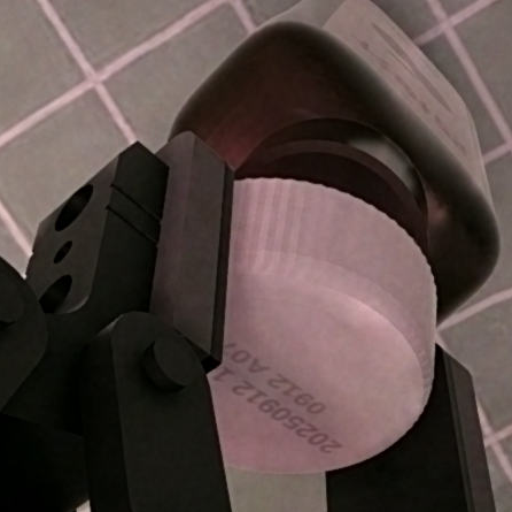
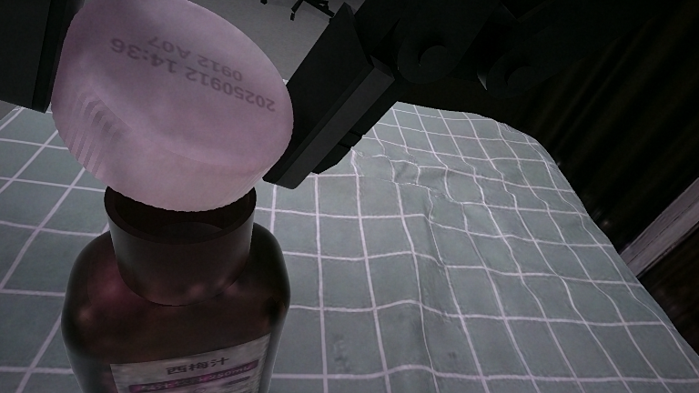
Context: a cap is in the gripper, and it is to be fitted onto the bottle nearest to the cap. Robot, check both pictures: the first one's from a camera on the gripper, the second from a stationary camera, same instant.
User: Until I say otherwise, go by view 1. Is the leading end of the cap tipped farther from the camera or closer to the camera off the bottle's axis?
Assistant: Closer
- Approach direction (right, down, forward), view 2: [-0.24, 0.75, 0.61]
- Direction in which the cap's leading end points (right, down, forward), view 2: [-0.62, 0.46, 0.64]
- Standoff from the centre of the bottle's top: 0.021 m
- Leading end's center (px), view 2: (174, 123)
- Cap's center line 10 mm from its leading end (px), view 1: (273, 350)
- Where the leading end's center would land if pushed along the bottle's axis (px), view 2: (177, 198)
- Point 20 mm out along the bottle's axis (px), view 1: (301, 293)
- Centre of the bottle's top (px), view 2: (185, 193)
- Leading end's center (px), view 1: (281, 295)
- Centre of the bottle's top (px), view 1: (315, 253)
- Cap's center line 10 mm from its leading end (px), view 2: (191, 93)
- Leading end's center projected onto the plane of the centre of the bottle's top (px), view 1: (298, 252)
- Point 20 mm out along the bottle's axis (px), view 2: (184, 123)

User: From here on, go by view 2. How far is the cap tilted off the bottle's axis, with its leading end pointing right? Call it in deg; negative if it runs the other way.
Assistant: -19
